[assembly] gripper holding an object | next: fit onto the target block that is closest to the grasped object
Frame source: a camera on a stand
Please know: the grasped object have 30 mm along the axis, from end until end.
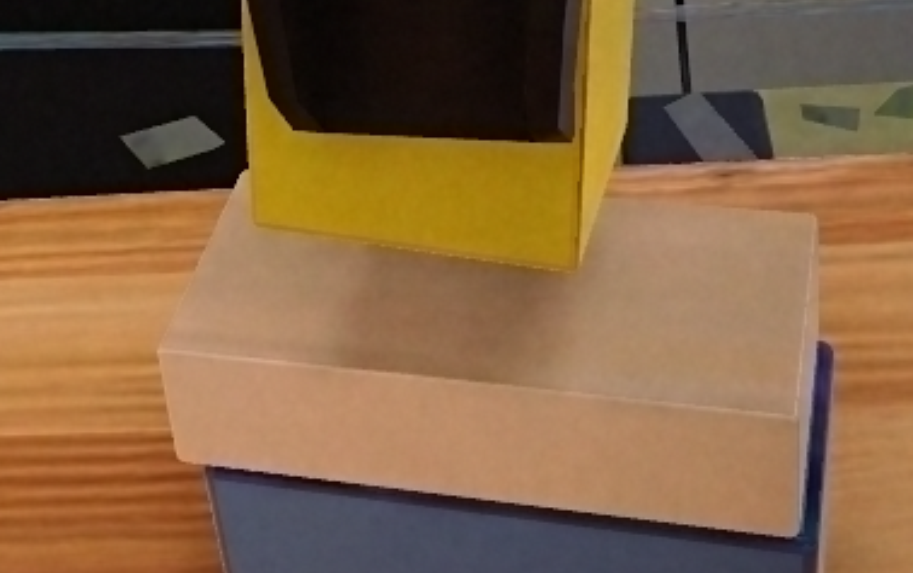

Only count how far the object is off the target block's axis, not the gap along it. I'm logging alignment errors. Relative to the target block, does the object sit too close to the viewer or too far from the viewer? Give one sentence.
It sits too close to the viewer.

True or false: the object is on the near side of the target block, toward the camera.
True

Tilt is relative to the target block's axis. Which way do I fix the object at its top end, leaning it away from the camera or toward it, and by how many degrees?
Toward the camera, 8°

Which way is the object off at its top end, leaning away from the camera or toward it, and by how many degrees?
Away from the camera, 8°

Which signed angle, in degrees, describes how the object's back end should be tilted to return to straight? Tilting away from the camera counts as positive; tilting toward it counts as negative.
-8°

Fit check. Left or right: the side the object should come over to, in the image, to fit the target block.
Right

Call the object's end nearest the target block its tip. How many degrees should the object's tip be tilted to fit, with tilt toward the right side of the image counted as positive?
6°

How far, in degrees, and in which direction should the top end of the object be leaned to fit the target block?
6° to the left

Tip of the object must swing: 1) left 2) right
2
